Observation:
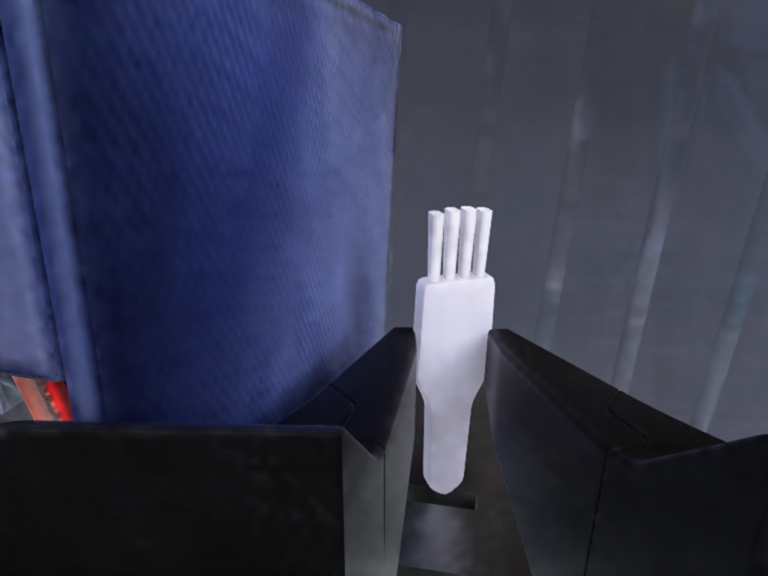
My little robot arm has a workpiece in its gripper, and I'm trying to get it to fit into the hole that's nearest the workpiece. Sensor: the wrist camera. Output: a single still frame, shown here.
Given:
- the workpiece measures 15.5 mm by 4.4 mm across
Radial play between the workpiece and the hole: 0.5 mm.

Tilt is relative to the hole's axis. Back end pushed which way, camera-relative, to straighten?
Away from the camera.
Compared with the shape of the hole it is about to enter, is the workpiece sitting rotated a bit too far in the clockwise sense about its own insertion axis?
No
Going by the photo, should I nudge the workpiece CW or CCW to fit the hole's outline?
Nudge it 27° CW.
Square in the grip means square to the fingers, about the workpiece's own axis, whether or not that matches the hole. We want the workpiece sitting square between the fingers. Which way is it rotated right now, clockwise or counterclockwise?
Right now it's rotated counterclockwise, by 19°.
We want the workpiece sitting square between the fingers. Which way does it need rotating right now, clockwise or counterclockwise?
It needs rotating clockwise, by 19°.
